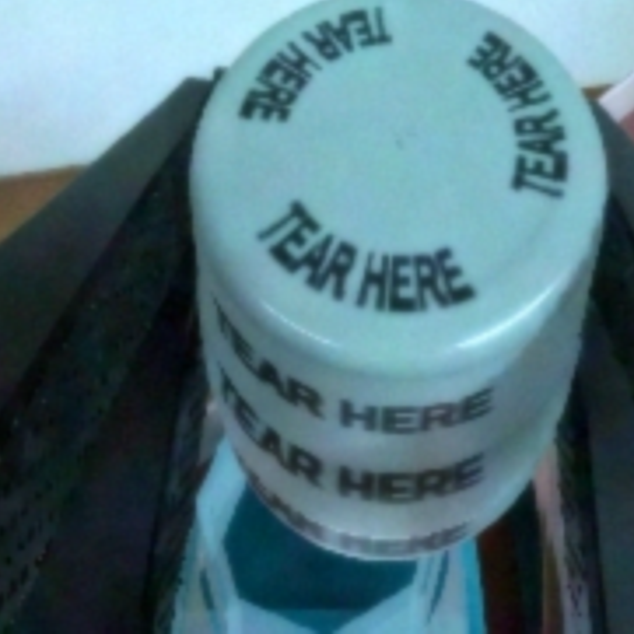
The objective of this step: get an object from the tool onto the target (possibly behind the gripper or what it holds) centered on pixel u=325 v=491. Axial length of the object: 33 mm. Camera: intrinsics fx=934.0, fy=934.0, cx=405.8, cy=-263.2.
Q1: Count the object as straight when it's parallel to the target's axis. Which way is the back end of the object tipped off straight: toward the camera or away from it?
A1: The back end is tipped toward the camera.
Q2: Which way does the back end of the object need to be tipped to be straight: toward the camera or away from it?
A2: The back end needs to be tipped away from the camera.
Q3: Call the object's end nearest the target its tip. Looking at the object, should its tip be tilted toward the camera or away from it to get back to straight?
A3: toward
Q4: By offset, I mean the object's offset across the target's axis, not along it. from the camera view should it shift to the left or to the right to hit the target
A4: to the left
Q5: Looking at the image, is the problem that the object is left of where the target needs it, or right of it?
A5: It's right of it.
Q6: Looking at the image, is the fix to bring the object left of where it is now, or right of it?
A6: The fix is to bring it left.
